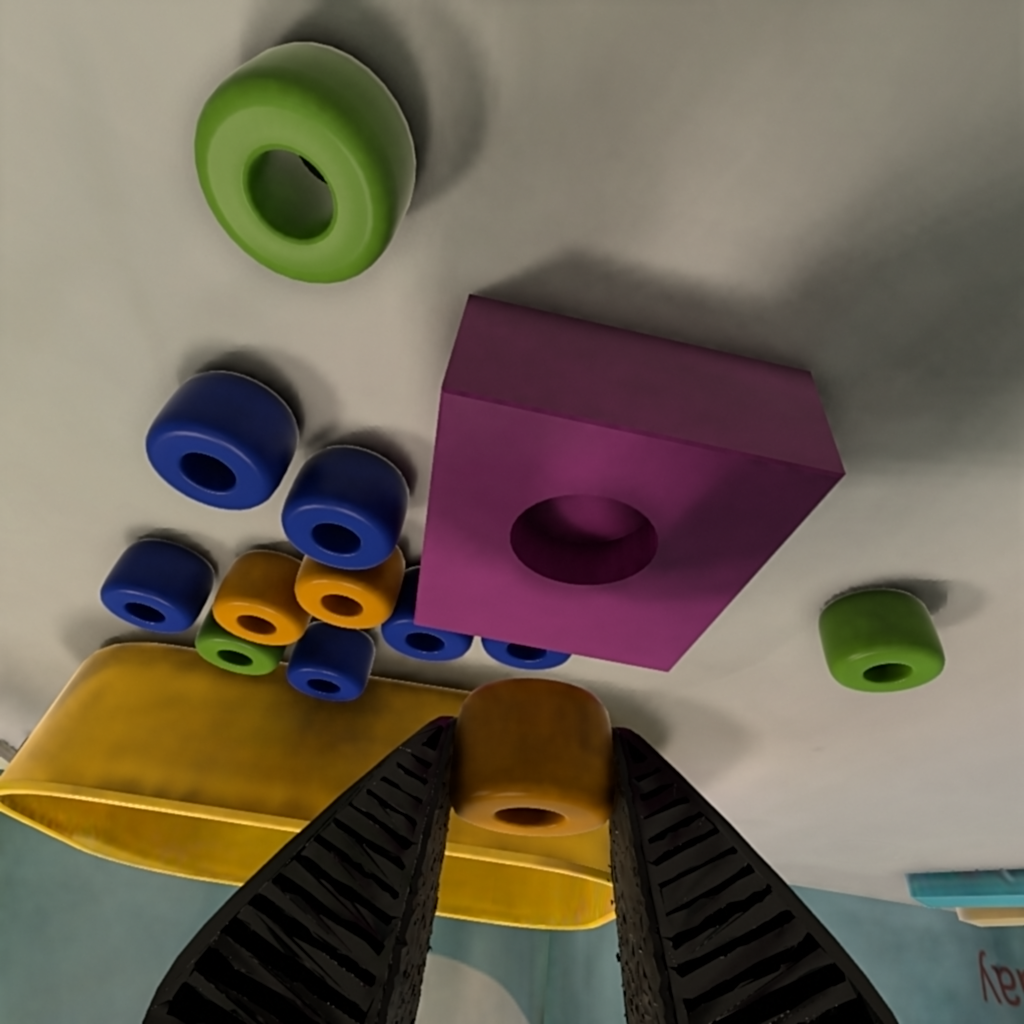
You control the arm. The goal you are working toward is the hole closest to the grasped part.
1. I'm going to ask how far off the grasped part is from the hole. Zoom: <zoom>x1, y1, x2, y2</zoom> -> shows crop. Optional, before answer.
<zoom>310, 410, 770, 870</zoom>
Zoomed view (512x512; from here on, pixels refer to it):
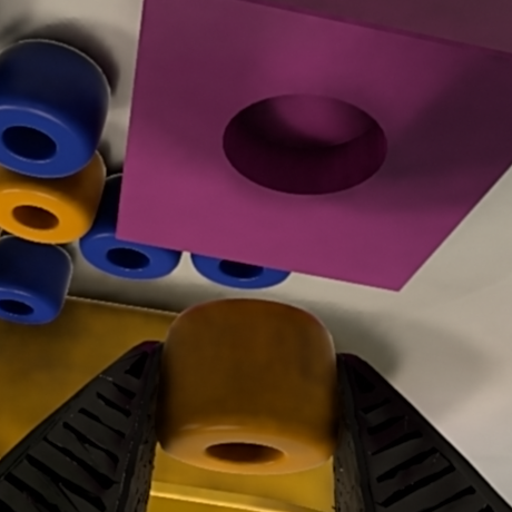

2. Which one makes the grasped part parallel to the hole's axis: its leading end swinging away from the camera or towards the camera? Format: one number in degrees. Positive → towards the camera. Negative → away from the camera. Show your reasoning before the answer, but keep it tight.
Leading end at (249, 329)
10 mm back along its center line: (247, 391)
If it were straight, that would be at (244, 391)
The difference has a component of 0.1 px towards the camera
At about 2.15 px/mm, that's 0.1 / 2.15 = 0.0 mm
Its tail end leans asin(0.0 / 10) = 0° that way
Final answer: 0

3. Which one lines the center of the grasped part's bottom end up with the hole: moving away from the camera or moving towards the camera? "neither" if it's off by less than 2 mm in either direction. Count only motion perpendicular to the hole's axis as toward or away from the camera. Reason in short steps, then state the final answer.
Leading end at (249, 329), hole at (303, 149)
Gap along the axis ≈ 28.2 mm
Pushed straight in, it lands at (262, 189)
Its miss has a component of 43.1 px away from the camera
Scale that way ≈ 3.17 px/mm
Offset = 43.1 / 3.17 = 13.6 mm
Final answer: Towards

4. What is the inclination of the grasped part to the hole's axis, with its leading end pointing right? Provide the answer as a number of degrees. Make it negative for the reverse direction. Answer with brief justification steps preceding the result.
Leading end at (249, 329)
10 mm back along its center line: (247, 391)
If it were straight, that would be at (244, 391)
The difference has a component of 3.1 px right
At about 6.39 px/mm, that's 3.1 / 6.39 = 0.5 mm
Its tail end leans asin(0.5 / 10) = 3° that way, so its leading end points left
Final answer: -3

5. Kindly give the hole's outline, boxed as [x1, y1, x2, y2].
[222, 94, 387, 194]

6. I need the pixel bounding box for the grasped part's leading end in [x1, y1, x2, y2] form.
[170, 293, 329, 360]

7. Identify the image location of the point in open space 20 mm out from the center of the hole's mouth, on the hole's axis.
(299, 249)

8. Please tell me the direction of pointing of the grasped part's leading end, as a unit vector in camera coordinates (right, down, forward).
[0.06, -0.75, 0.65]

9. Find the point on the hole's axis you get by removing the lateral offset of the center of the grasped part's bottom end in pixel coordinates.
(297, 297)

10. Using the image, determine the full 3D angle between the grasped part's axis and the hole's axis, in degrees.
3°
